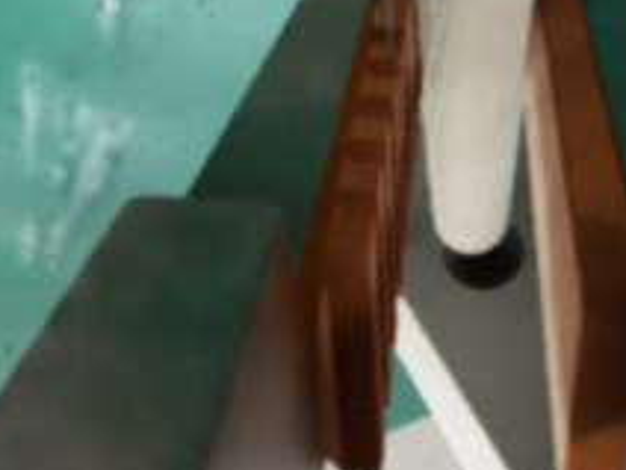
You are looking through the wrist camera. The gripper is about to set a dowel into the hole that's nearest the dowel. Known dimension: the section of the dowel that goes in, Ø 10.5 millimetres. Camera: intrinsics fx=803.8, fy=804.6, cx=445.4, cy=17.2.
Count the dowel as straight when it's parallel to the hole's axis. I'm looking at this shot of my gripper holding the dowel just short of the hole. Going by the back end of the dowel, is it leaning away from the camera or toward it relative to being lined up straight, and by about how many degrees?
Toward the camera, 12°

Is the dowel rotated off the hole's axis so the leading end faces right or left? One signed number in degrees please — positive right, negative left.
-2

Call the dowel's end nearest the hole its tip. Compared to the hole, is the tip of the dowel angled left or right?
Left.
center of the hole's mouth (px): (483, 252)
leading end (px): (470, 218)
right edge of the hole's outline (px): (521, 249)
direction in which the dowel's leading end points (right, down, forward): [0.02, 0.54, 0.84]
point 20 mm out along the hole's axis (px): (478, 179)
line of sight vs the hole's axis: 28°
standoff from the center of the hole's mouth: 9 mm
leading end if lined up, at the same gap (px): (481, 220)
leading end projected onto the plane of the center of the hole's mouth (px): (473, 250)
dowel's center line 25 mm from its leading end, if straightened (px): (461, 111)
